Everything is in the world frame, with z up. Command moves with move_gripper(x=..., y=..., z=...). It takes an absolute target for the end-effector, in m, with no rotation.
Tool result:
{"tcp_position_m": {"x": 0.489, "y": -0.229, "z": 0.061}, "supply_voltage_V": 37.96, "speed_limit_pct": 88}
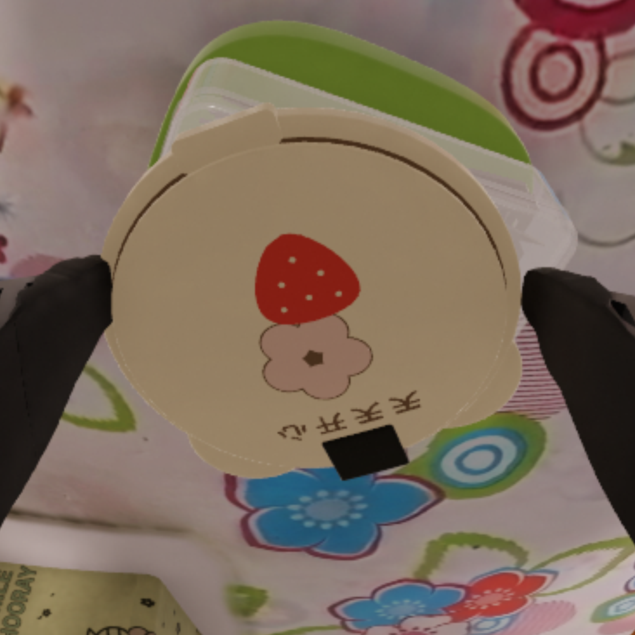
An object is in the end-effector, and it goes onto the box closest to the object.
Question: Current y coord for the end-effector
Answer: -0.229 m
